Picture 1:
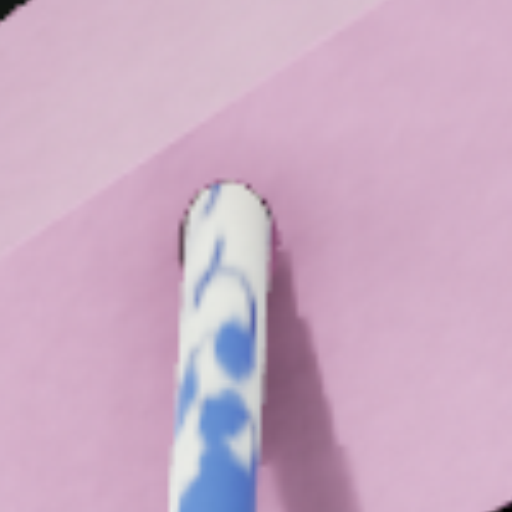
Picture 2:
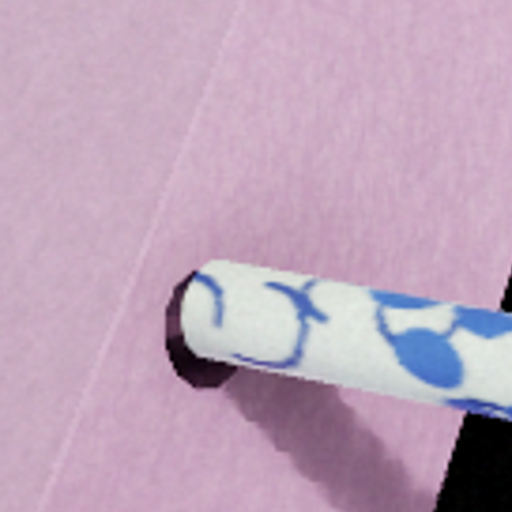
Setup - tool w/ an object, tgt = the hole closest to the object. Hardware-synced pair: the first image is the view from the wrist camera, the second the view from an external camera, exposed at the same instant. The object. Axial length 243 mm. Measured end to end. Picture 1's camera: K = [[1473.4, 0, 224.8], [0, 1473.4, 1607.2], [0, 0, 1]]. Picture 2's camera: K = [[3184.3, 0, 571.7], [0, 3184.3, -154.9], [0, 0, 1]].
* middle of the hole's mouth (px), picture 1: [228, 246]
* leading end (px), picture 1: [229, 223]
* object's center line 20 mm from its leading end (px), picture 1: [218, 412]
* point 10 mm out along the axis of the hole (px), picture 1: [223, 308]
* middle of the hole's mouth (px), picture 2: [205, 329]
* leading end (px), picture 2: [203, 306]
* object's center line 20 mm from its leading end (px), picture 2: [433, 351]
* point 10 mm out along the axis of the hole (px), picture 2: [308, 325]
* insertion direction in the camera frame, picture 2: [-0.81, 0.12, 0.58]
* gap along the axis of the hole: 0.7 mm
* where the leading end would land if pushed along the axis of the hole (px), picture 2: [196, 307]
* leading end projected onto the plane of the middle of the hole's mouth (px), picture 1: [229, 218]

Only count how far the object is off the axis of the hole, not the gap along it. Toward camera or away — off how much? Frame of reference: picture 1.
1.9 mm toward the camera.

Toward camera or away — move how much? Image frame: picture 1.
1.9 mm away from the camera.

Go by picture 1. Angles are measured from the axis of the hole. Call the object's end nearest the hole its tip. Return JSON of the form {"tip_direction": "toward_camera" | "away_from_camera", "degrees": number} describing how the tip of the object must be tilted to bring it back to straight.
{"tip_direction": "away_from_camera", "degrees": 13}

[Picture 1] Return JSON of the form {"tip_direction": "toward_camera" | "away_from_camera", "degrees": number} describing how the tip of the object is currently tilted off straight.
{"tip_direction": "toward_camera", "degrees": 13}

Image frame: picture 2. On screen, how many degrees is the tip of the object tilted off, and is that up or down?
11°, up

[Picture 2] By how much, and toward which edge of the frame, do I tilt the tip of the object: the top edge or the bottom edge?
11° toward the bottom edge
